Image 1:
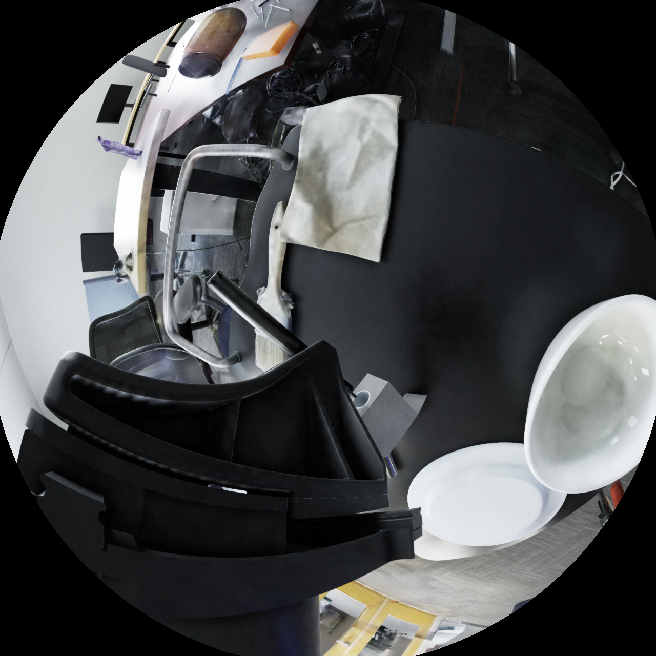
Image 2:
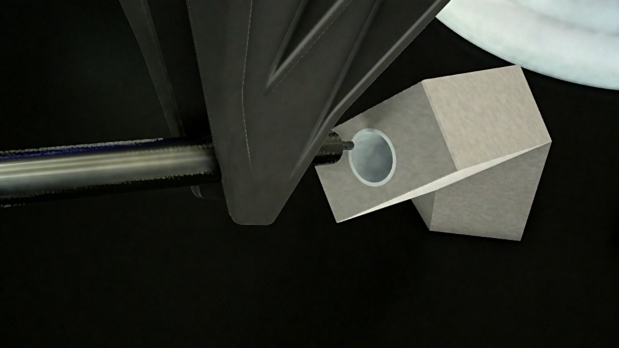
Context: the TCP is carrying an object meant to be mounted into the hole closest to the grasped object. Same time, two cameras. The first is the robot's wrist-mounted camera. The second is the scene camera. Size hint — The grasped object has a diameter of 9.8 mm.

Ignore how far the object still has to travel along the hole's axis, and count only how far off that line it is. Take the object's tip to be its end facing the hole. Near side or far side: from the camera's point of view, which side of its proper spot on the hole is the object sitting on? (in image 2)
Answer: Near side

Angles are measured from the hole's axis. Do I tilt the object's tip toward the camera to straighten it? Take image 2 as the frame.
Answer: Yes.

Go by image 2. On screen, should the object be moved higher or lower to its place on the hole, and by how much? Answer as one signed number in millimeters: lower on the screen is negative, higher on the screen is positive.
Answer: -4 mm

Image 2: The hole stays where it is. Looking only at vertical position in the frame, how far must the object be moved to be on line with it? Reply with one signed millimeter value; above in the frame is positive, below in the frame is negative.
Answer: -4 mm

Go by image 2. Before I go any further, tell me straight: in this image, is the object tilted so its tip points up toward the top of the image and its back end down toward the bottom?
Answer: No

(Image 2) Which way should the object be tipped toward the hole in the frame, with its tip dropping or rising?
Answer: rising
